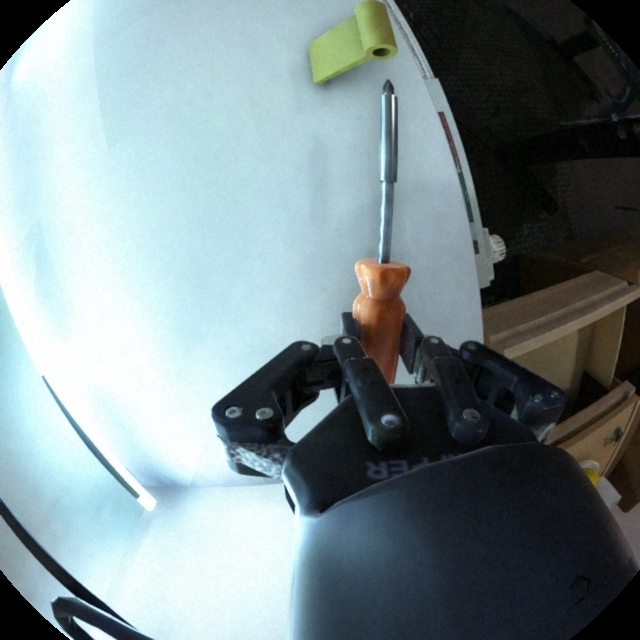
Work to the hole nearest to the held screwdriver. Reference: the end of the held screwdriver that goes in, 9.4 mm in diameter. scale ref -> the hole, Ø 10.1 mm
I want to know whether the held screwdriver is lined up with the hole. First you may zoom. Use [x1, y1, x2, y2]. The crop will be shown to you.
[320, 40, 440, 160]
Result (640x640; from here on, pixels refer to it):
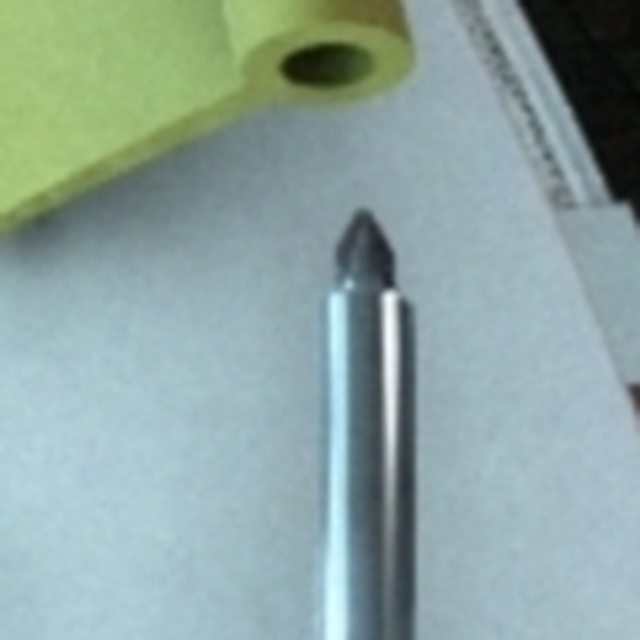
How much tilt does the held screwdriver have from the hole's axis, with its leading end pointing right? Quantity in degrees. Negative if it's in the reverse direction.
+8
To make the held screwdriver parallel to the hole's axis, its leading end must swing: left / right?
left
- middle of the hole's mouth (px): (328, 65)
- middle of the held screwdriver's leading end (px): (363, 209)
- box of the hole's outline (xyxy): [278, 42, 377, 88]
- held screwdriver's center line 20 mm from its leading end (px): (367, 383)
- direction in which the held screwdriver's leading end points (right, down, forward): [0.01, -0.91, -0.41]
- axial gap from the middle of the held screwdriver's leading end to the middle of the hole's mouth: 19 mm
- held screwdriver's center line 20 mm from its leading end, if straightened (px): (395, 381)
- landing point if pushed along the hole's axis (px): (332, 62)
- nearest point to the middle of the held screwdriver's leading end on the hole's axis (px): (359, 213)
